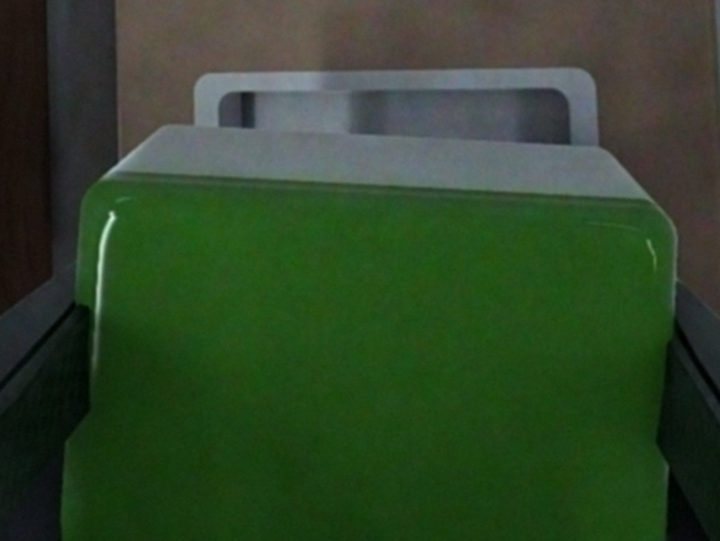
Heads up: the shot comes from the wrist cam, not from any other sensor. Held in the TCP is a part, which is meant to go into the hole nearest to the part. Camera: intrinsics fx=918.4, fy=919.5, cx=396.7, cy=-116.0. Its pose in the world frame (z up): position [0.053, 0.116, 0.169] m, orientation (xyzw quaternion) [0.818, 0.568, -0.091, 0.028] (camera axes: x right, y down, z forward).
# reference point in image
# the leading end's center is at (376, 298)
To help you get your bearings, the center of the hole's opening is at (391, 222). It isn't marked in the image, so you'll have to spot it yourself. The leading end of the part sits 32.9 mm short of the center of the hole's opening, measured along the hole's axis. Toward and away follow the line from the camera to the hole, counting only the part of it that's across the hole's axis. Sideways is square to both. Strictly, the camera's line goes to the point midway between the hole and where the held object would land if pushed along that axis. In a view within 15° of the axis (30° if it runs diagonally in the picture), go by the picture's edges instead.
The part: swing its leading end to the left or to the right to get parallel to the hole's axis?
Right

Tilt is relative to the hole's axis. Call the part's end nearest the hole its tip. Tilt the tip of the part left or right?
Right

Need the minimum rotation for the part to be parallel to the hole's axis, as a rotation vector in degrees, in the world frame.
[9, -4, 0]

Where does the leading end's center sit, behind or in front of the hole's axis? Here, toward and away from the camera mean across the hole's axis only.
In front

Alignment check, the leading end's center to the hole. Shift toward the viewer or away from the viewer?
Away

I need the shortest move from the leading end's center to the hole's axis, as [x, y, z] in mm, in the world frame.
[0.0, -4.7, 0.0]

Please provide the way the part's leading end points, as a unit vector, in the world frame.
[-0.08, -0.16, -0.98]

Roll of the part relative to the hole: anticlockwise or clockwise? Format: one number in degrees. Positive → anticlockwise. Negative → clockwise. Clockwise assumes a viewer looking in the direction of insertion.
-5

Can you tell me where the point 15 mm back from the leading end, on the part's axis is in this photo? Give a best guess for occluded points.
(371, 362)

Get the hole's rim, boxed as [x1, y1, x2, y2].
[217, 87, 582, 365]

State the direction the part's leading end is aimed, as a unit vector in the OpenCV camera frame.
[0.00, 0.04, 1.00]

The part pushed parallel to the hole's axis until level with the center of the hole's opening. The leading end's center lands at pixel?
(420, 213)
